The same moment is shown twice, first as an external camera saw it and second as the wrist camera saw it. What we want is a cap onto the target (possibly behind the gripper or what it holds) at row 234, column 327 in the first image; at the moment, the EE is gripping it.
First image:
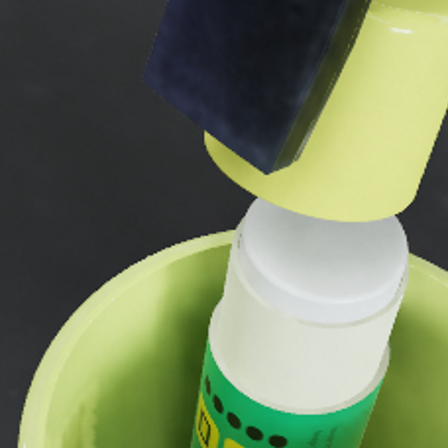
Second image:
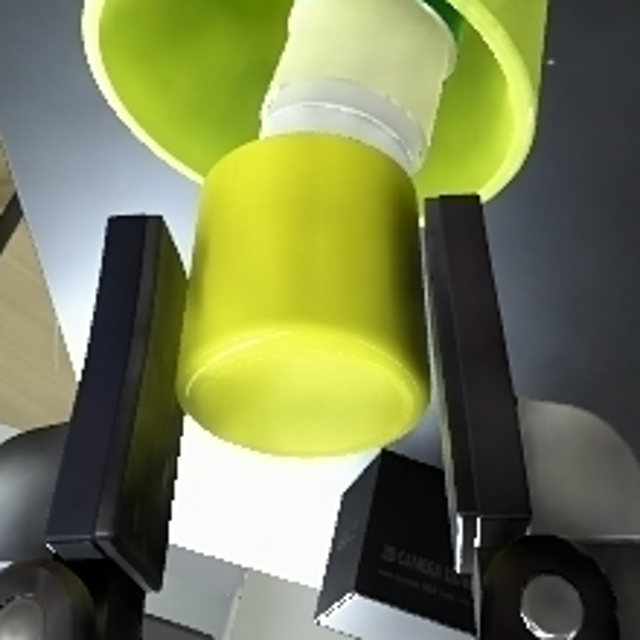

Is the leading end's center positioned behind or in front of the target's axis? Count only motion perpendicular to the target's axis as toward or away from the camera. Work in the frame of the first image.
behind
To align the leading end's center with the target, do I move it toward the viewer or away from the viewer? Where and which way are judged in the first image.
toward
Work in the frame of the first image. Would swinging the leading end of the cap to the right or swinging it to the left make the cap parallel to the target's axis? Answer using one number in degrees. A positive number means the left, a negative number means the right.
-3.9
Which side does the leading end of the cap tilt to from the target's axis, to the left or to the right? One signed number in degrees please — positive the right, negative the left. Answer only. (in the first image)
-3.9
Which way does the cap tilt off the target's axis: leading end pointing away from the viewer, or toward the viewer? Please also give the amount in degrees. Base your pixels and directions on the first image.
14.1° toward
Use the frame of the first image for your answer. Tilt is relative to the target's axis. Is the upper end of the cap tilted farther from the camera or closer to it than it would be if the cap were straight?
farther
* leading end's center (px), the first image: (312, 158)
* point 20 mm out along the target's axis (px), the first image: (352, 135)
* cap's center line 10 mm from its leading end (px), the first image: (331, 97)
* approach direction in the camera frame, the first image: [-0.22, 0.66, 0.72]
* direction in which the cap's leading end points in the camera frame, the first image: [-0.31, 0.79, 0.52]
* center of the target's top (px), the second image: (335, 159)
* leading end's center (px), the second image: (308, 205)
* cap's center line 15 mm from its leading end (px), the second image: (306, 298)
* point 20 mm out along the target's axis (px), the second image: (300, 272)
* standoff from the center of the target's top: 12.2 mm
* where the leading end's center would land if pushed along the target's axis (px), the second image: (329, 138)
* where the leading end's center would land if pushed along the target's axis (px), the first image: (299, 217)
